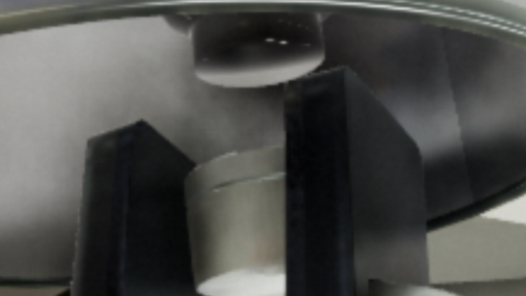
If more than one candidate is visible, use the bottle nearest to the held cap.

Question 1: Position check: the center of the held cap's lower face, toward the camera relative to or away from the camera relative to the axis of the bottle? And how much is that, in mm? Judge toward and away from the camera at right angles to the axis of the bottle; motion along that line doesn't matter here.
away, 2.6 mm

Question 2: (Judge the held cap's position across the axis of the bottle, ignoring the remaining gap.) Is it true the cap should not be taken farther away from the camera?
Yes

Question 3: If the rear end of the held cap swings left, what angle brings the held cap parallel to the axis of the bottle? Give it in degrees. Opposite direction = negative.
0

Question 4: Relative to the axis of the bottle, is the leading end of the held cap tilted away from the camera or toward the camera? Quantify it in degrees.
away, 1°

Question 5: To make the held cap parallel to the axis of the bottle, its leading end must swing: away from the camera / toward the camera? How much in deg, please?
toward, 1°

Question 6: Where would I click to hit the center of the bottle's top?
(259, 62)

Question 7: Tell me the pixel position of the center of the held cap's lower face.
(273, 173)

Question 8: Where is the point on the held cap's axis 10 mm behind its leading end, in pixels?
(283, 255)

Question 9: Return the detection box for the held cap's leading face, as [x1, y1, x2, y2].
[183, 142, 363, 200]

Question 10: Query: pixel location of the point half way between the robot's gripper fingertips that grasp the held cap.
(252, 141)

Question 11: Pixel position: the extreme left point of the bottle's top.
(193, 71)

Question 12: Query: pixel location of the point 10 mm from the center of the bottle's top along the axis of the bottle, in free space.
(269, 140)

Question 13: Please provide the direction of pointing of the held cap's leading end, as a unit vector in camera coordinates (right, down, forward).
[-0.08, -0.92, 0.39]

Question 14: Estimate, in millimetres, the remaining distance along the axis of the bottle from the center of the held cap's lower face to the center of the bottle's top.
13.3 mm

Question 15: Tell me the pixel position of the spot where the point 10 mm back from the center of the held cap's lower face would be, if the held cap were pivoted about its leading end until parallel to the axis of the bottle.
(283, 255)

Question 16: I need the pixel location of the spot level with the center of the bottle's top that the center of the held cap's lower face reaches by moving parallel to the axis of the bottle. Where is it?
(260, 70)
